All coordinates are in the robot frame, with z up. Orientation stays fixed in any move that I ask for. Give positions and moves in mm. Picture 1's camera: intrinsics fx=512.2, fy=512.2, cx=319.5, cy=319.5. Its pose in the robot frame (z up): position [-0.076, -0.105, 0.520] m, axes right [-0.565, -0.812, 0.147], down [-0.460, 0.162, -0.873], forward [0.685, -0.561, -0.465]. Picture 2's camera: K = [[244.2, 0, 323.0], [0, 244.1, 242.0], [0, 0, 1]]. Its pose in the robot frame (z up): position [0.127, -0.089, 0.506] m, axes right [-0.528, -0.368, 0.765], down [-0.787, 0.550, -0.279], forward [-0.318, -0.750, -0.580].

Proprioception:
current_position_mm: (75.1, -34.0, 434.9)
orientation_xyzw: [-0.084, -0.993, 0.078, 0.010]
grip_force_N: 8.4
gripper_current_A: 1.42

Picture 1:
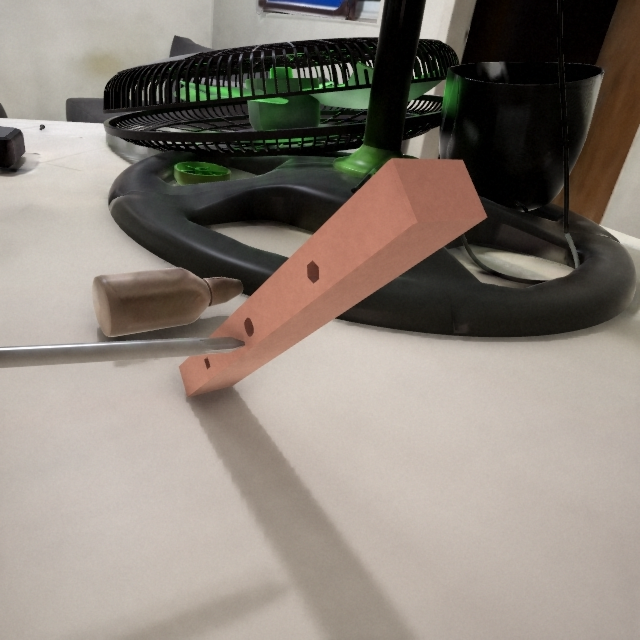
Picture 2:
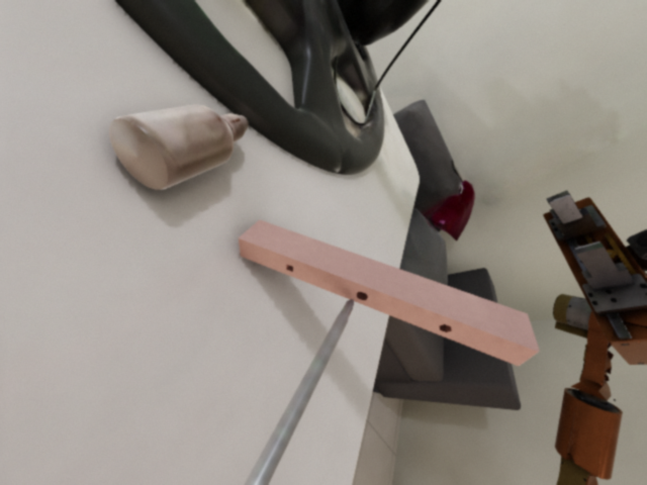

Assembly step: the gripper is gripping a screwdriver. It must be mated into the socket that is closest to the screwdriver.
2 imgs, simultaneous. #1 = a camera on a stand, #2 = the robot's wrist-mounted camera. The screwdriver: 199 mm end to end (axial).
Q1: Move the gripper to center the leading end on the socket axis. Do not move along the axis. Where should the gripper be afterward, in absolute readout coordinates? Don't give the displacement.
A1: (75.4, -34.0, 440.9)
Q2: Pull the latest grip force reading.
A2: 8.4 N
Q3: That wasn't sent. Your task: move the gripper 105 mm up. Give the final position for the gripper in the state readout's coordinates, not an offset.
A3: (75.1, -34.0, 539.9)
